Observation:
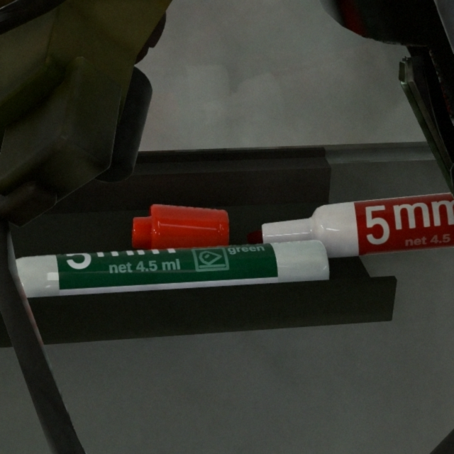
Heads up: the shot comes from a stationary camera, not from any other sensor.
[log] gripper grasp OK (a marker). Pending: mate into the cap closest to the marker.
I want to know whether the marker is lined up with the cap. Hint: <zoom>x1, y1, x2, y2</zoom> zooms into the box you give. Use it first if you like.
<zoom>180, 160, 350, 330</zoom>
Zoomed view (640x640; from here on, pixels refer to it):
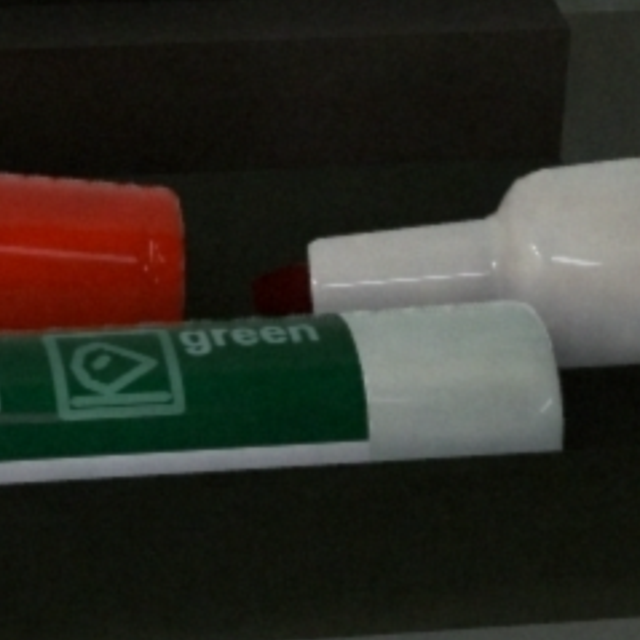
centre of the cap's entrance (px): (172, 279)
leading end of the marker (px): (253, 296)
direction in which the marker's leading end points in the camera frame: [-0.99, 0.09, 0.05]
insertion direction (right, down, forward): [-0.99, -0.02, -0.14]
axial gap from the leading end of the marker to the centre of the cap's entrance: 7.4 mm
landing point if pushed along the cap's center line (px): (168, 294)
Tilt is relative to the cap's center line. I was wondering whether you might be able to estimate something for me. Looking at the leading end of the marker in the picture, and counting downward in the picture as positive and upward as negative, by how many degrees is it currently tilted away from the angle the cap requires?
+6°
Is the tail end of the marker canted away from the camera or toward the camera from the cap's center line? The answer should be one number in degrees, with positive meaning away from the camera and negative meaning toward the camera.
-11
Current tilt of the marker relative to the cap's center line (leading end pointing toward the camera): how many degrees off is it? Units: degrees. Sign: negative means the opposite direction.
-11
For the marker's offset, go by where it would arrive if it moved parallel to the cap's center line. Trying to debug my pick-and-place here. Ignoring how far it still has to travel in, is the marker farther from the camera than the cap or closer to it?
Farther
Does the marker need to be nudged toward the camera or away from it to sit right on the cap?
Toward it
